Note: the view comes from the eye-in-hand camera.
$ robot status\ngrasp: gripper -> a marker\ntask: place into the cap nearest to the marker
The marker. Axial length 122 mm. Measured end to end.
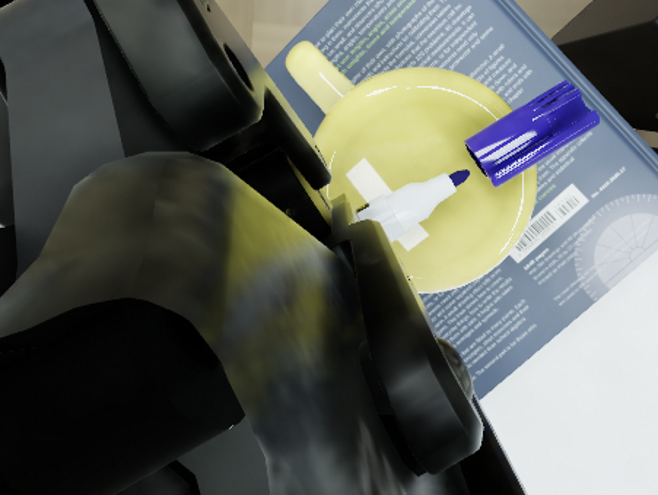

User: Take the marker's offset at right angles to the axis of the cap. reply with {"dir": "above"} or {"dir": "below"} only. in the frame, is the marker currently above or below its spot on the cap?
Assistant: {"dir": "below"}

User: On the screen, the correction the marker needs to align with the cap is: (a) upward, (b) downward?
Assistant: (a) upward

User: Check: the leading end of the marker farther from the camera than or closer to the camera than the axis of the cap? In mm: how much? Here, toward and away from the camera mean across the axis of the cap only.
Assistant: Can't tell exactly from this view: somewhere between 22.0 mm closer and 1.0 mm closer. A closer look or another angle would help.

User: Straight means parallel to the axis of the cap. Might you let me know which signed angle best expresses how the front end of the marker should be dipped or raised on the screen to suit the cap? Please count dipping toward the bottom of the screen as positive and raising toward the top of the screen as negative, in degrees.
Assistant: -2°

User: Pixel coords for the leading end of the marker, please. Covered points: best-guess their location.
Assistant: [469, 171]

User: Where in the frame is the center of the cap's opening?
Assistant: [475, 160]

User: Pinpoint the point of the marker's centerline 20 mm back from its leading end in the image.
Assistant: [417, 200]

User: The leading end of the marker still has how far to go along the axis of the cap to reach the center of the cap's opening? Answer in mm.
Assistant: 4.0 mm

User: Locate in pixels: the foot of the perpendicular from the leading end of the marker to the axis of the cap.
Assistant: [465, 166]

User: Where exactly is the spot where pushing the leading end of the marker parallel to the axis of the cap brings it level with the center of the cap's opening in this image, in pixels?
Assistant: [480, 164]

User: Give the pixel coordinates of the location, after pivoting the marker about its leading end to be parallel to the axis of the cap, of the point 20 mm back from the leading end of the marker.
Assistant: [418, 202]
